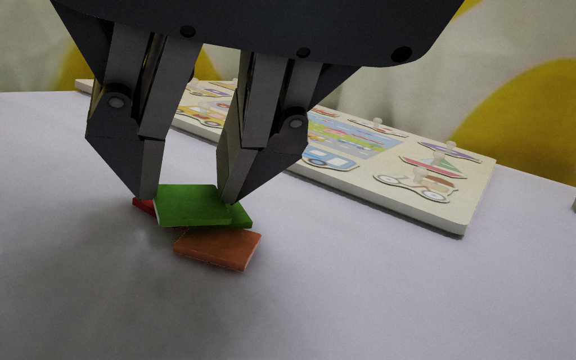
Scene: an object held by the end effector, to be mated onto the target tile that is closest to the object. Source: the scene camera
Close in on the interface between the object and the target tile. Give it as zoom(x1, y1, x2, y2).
zoom(90, 100, 300, 310)
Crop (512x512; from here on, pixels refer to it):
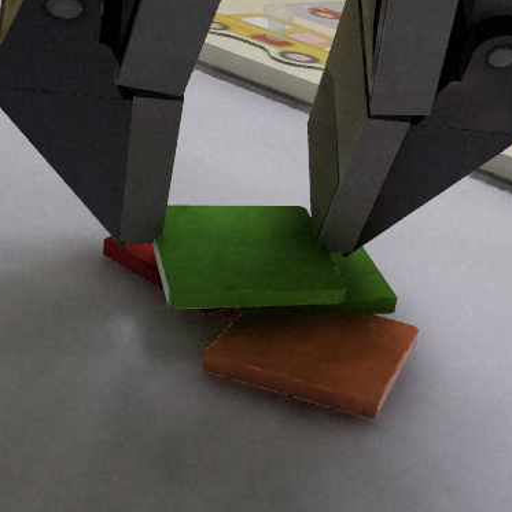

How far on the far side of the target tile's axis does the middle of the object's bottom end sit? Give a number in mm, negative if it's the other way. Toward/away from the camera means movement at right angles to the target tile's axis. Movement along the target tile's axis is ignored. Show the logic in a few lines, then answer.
Bottom at [242, 261], target tile at [302, 261]
Gap along the axis ≈ 2.6 mm
Pushed straight on, it lands at [240, 276]
Its miss has a component of 24.3 px to the near side
Scale that way ≈ 2.62 px/mm
Offset = 24.3 / 2.62 = 9.3 mm
=> -9.3

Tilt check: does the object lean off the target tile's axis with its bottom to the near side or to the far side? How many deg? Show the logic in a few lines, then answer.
If it were straight, the object would be seen about 65° from end-on
It's seen about 59° from end-on
Its upper end leans 65 - 59 = 6° to the near side, so its bottom points to the far side
=> Far side, 6°

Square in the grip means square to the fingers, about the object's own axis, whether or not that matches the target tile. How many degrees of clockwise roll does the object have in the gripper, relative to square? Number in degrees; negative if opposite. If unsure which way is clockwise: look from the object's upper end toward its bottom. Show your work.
Across its bottom, its midline runs from [156, 262] to [322, 260]
Square in the fingers, that would run from [155, 257] to [324, 265]
So it's rolled about 7° counterclockwise
=> -7

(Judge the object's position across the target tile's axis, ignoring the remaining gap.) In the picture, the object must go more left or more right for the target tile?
More right

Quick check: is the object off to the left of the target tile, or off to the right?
It's off to the left.

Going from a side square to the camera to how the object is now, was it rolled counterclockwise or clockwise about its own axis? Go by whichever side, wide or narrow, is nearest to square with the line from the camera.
Counterclockwise
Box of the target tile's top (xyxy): [210, 226, 400, 298]
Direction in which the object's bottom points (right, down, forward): [-0.21, 0.88, 0.42]
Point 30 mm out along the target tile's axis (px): [332, 87]
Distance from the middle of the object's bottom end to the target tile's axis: 13.1 mm
